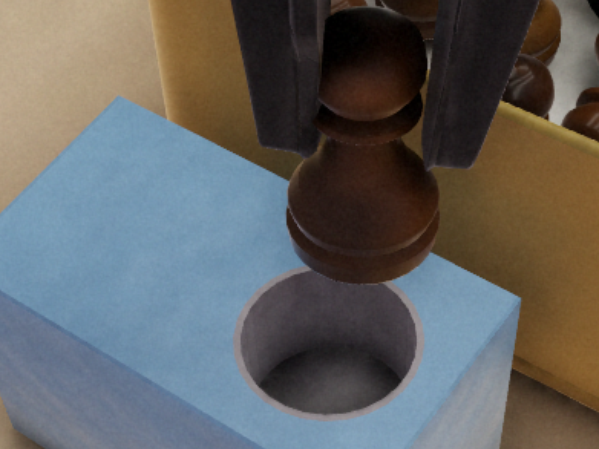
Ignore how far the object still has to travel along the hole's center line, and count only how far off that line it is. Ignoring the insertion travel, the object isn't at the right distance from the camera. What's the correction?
Bring it closer to the camera.
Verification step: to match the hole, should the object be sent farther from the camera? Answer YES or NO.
NO
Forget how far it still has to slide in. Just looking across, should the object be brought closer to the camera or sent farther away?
closer
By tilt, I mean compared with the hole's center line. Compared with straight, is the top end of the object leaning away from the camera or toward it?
Away
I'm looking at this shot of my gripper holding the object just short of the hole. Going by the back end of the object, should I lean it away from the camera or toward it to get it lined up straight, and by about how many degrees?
Toward the camera, 7°
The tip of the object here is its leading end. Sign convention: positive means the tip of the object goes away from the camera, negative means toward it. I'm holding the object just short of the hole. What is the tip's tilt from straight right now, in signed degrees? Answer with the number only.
-7
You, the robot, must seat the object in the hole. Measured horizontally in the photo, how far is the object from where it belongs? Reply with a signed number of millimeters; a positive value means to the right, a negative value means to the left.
+4.1 mm
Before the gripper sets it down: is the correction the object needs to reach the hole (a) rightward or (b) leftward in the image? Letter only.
b
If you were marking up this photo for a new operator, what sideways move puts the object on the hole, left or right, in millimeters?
Left, 4.1 mm
